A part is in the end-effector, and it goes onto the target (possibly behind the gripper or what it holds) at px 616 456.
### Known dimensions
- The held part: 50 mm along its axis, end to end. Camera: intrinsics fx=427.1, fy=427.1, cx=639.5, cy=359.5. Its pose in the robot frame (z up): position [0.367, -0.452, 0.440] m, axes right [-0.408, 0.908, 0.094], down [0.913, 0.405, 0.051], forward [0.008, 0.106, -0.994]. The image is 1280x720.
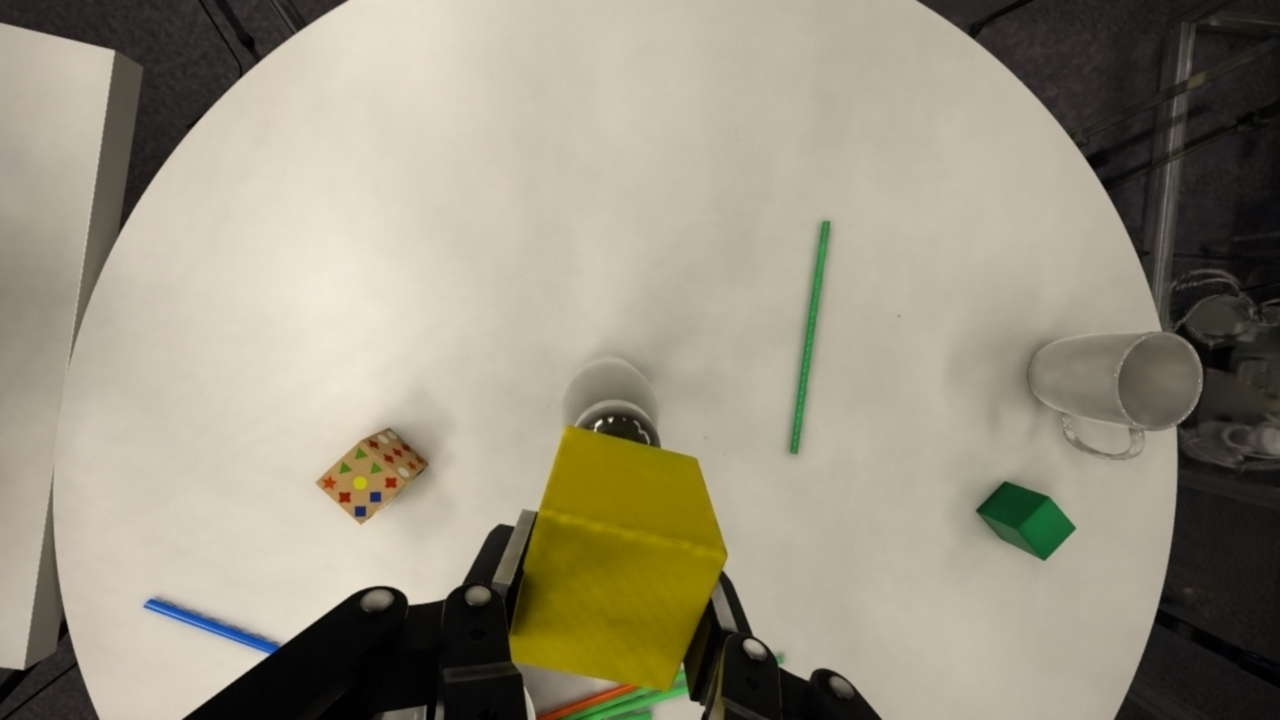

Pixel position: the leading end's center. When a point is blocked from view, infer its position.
[614, 497]
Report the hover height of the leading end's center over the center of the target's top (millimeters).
30.1 mm
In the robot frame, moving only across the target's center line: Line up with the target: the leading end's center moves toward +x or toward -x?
-x
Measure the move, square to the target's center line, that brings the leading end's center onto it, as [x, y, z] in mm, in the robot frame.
[-6.9, -1.4, 0.0]
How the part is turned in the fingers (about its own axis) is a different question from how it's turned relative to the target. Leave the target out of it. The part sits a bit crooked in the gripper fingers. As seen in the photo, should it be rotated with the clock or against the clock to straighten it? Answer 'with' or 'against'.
against
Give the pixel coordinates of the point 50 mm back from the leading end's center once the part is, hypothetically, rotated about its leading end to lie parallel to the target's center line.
[621, 569]
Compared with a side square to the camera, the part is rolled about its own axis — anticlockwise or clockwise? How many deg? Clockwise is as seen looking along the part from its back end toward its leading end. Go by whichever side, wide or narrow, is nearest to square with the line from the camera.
Clockwise, 14°
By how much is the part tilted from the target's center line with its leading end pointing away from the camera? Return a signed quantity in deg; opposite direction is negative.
-13
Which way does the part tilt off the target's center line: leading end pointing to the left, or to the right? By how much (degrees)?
Right, 5°
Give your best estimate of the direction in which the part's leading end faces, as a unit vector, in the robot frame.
[-0.23, -0.04, -0.97]
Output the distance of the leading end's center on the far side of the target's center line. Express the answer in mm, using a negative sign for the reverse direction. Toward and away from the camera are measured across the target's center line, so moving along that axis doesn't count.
6.7
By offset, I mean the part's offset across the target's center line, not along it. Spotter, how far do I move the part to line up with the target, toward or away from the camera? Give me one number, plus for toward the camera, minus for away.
+6.7 mm
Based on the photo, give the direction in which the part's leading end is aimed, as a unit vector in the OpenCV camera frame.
[-0.03, -0.28, 0.96]
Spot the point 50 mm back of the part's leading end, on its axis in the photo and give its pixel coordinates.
[609, 609]
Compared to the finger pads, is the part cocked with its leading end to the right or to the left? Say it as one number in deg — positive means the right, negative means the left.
0
